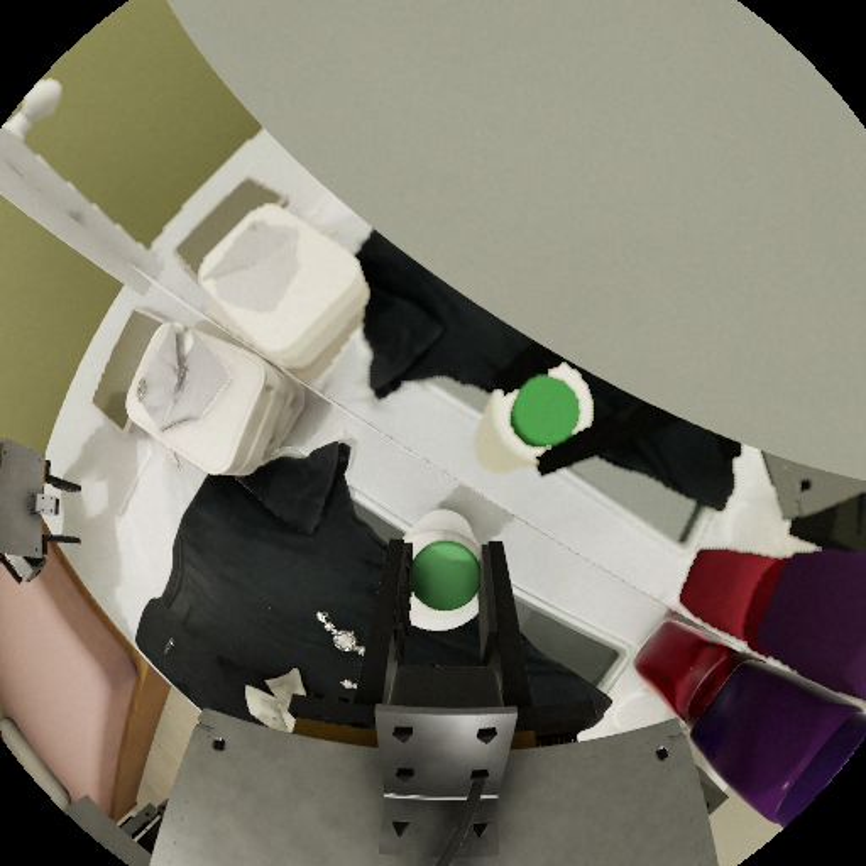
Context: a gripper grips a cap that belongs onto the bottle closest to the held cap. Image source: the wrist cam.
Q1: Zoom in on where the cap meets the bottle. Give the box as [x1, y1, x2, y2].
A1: [360, 450, 530, 620]
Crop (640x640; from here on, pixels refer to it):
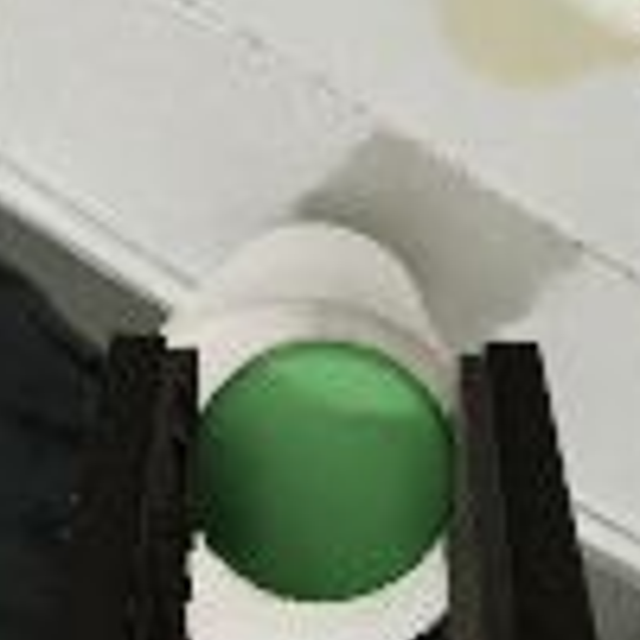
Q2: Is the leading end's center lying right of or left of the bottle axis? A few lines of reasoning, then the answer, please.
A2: Leading end at [321, 449], bottle at [289, 524]
Gap along the axis ≈ 18.8 mm
Pushed straight on, it lands at [321, 421]
Its miss has a component of 32.2 px right
Scale that way ≈ 6.81 px/mm
Offset = 32.2 / 6.81 = 4.7 mm
So: right
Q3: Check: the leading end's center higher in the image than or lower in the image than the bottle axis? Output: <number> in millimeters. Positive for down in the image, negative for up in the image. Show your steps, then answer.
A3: Leading end at [321, 449], bottle at [289, 524]
Gap along the axis ≈ 18.8 mm
Pushed straight on, it lands at [321, 421]
Its miss has a component of 103.4 px up in the image
Scale that way ≈ 6.37 px/mm
Offset = 103.4 / 6.37 = 16.2 mm
So: -16.2
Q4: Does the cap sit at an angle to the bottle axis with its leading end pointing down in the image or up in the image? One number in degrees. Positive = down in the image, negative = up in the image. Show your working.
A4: Leading end at [321, 449]
20 mm back along its center line: [321, 470]
If it were straight, that would be at [321, 486]
The difference has a component of 16.4 px up in the image
At about 7.87 px/mm, that's 16.4 / 7.87 = 2.1 mm
Its back end leans asin(2.1 / 20) = 6° that way, so its leading end points down in the image
So: 6
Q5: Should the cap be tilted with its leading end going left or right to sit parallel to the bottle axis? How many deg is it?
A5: 0°
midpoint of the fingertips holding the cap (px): [322, 425]
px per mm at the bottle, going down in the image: 6.2
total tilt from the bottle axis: 6°
